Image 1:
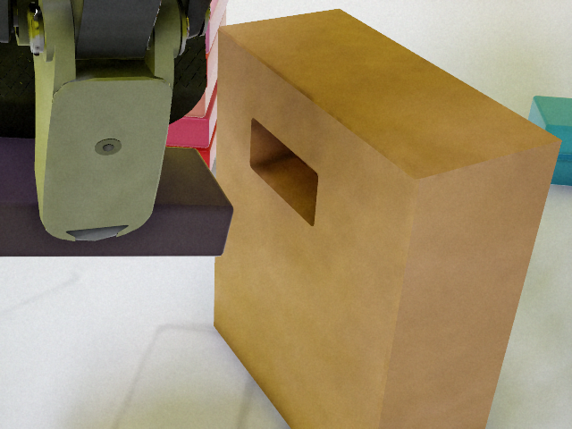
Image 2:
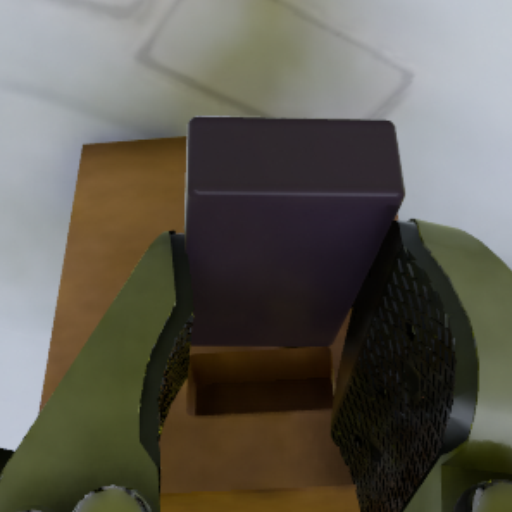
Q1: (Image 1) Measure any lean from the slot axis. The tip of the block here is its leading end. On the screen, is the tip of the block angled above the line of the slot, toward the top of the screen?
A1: No
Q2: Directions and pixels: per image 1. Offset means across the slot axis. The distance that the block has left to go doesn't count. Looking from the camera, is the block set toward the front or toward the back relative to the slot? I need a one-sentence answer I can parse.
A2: It is set toward the back.
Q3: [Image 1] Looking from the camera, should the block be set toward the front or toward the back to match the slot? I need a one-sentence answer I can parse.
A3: It should be set toward the front.
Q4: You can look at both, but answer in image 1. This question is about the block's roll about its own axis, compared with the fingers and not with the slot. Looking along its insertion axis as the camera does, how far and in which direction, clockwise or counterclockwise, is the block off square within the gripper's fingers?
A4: It's 2° counterclockwise off square in the fingers.
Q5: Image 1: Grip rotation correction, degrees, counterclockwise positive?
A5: -2°
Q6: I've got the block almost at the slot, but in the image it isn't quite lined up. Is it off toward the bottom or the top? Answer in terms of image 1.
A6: bottom
